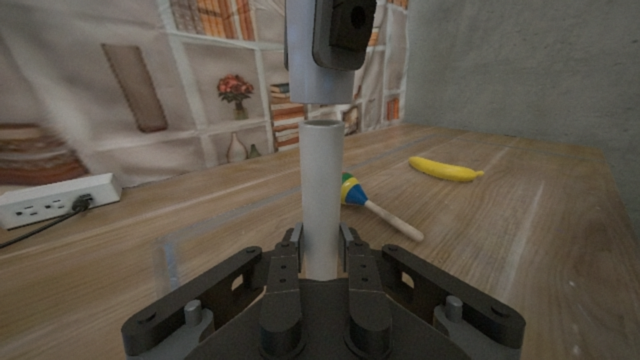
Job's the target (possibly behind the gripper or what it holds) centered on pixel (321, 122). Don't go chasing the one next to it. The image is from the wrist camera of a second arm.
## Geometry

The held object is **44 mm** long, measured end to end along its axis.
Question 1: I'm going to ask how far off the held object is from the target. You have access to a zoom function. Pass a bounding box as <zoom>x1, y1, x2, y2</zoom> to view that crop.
<zoom>280, 40, 390, 150</zoom>
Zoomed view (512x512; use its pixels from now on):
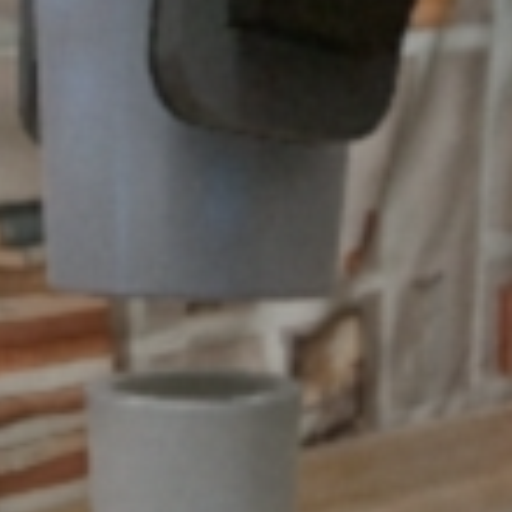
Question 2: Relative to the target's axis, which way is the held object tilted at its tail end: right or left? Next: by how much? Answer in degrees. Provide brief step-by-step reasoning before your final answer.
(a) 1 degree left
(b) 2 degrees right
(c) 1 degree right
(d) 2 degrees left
Lower end at (191, 290)
10 mm back along its center line: (194, 195)
If it were straight, that would be at (191, 195)
The difference has a component of 2.7 px right
At about 8.8 px/mm, that's 2.7 / 8.8 = 0.3 mm
Its tail end leans asin(0.3 / 10) = 2° that way, so its lower end points left
Answer: b
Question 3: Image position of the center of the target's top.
(193, 382)
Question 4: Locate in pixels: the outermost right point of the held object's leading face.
(334, 294)
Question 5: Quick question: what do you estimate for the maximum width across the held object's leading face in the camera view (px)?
288 px
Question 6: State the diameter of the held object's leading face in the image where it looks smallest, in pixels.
20 px
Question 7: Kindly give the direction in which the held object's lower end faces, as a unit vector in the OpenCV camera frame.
[-0.02, 0.90, 0.43]
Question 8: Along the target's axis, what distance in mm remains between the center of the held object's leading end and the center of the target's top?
10.6 mm
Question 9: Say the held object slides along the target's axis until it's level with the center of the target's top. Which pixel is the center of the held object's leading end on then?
(192, 382)
